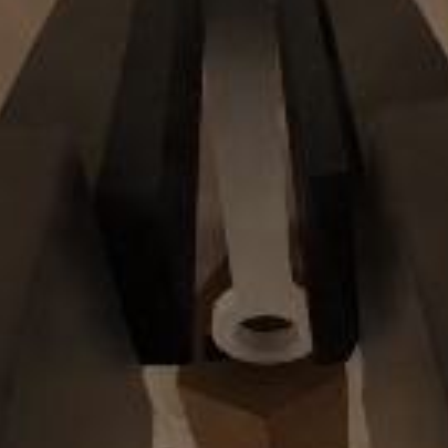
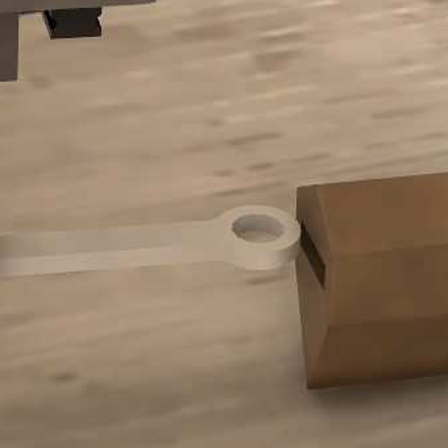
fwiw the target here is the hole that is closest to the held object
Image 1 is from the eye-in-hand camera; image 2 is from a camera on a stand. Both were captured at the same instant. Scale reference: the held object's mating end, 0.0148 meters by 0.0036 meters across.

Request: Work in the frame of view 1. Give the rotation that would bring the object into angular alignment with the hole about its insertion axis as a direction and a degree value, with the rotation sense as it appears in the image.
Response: anticlockwise 4 deg
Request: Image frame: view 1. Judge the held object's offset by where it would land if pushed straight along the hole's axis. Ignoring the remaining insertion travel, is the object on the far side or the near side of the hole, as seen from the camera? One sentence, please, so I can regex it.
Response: It is on the near side.
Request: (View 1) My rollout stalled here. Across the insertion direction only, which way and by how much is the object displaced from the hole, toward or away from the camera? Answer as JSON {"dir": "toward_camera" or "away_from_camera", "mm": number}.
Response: {"dir": "toward_camera", "mm": 4}
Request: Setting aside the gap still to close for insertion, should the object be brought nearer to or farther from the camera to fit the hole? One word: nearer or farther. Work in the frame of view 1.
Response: farther
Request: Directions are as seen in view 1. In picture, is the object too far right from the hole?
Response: Yes
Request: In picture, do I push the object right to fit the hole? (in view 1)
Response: No
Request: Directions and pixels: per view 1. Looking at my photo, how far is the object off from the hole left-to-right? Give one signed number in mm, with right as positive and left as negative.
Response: +1 mm
